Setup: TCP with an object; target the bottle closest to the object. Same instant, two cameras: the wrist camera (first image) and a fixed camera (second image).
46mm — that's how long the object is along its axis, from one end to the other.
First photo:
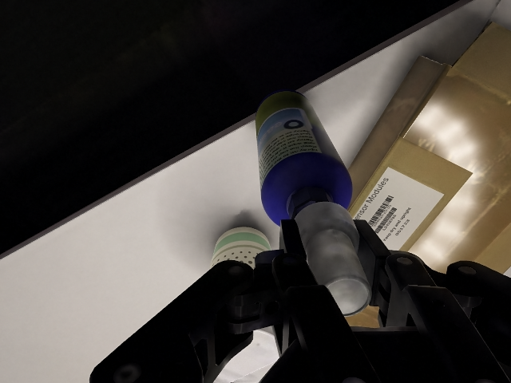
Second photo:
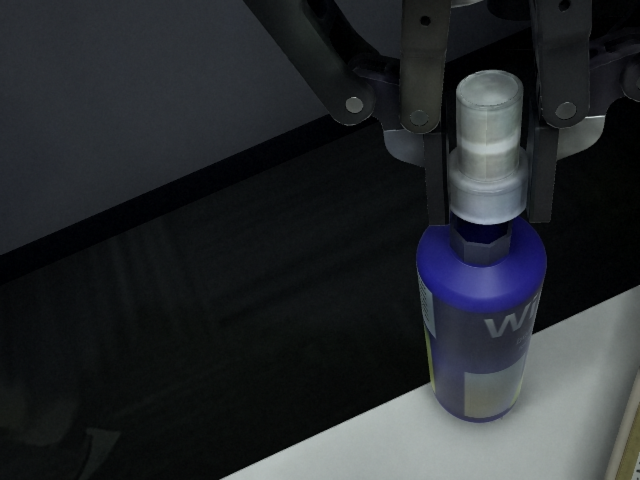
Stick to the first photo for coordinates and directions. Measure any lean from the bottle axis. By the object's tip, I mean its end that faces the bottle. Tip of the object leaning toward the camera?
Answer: No
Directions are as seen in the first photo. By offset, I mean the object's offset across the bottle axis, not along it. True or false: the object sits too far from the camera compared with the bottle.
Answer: False
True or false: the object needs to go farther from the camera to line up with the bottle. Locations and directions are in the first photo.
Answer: True
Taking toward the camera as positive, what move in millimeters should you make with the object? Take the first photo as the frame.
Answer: -2.0 mm
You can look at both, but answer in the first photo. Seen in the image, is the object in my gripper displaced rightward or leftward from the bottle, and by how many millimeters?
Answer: Rightward, 2.2 mm
